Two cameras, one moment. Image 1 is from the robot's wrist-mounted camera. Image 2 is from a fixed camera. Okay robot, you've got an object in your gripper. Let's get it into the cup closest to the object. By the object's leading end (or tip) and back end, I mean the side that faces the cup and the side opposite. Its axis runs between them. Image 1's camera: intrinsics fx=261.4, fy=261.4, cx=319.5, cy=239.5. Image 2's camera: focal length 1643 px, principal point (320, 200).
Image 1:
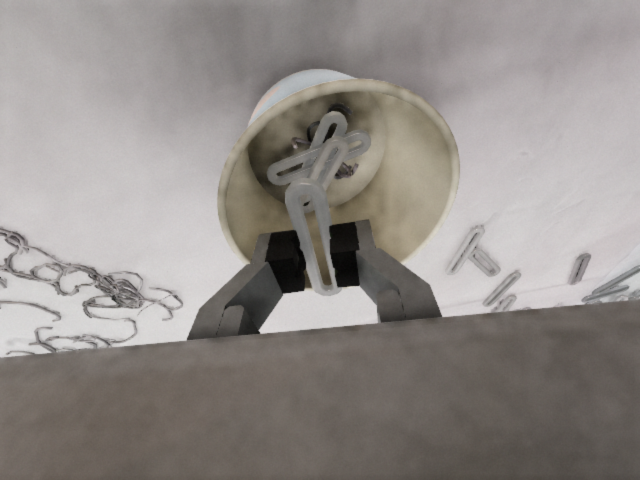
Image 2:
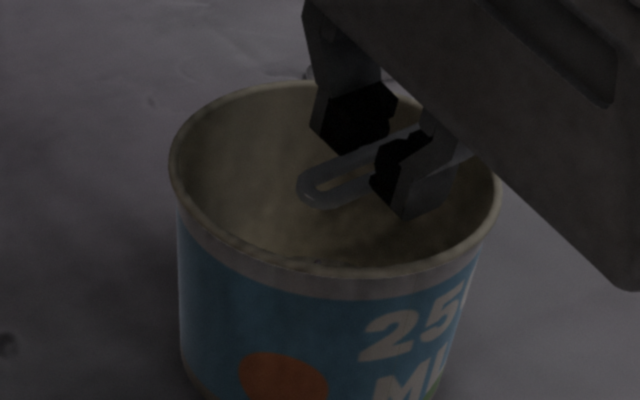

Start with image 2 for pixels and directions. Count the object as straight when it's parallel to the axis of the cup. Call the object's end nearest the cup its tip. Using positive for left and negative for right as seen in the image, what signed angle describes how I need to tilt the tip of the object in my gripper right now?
-5°
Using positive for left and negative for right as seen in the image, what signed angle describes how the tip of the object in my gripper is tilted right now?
5°
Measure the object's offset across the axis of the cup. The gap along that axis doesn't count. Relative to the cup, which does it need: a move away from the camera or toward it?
away
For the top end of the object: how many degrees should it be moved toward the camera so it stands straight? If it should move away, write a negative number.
-8°
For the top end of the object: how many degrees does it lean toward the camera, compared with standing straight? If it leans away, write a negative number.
+8°
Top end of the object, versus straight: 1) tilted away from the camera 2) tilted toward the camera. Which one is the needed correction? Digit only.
1
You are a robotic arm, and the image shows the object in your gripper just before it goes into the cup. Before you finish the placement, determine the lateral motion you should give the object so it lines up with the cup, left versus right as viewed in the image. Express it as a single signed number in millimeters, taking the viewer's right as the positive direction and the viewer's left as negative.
-12.8 mm
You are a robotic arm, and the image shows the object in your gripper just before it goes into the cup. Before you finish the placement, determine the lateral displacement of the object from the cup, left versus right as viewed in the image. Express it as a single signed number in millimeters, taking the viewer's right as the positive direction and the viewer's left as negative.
+12.8 mm
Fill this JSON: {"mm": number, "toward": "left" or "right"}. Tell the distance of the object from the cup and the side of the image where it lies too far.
{"mm": 12.8, "toward": "right"}
